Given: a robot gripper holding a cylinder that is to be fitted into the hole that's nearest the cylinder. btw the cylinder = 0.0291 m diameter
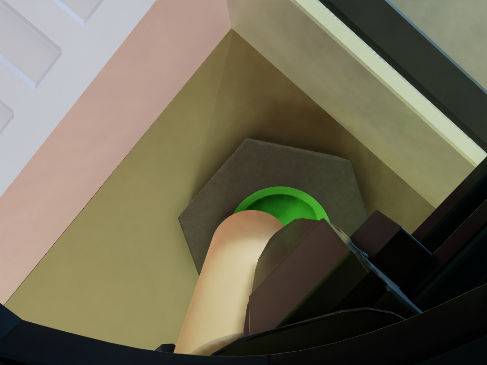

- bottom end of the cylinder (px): (251, 250)
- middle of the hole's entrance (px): (279, 238)
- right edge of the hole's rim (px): (324, 232)
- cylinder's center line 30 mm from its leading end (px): (252, 280)
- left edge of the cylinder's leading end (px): (210, 255)
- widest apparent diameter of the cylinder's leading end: 82 px
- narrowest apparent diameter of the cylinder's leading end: 79 px
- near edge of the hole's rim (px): (273, 194)
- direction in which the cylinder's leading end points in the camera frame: [0.01, -0.13, 0.99]
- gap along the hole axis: 13.5 mm
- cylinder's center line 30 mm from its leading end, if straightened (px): (252, 281)
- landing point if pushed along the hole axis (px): (251, 240)
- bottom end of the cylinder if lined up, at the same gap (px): (281, 248)
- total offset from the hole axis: 10.7 mm
